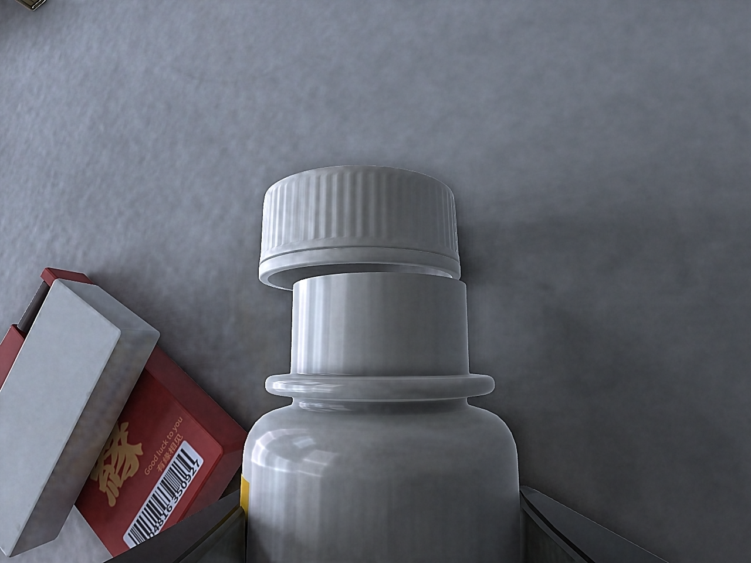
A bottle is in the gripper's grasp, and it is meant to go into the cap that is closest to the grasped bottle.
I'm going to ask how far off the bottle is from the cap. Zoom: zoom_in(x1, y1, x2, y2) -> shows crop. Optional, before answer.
zoom_in(190, 113, 640, 563)
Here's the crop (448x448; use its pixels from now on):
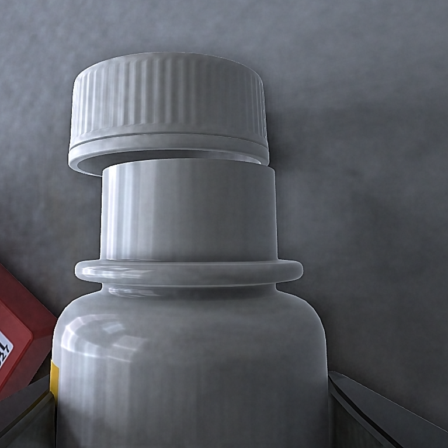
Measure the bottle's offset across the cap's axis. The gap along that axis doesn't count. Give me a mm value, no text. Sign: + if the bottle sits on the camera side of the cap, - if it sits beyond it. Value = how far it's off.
8
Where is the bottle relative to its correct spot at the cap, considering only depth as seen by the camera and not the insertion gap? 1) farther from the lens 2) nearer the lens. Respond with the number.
2
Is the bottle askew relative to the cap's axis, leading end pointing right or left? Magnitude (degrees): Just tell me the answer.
Right, 1°
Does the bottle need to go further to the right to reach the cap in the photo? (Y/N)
N
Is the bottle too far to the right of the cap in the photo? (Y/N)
Y
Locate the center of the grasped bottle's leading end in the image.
(188, 174)
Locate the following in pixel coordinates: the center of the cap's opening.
(169, 167)
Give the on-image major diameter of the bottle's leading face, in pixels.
171 px
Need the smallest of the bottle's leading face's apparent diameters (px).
27 px
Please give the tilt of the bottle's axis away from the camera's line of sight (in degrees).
81°
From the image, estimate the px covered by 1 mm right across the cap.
6.1
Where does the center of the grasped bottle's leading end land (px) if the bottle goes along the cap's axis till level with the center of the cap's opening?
(188, 158)
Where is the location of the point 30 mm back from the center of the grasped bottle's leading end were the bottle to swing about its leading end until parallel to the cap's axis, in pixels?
(191, 392)
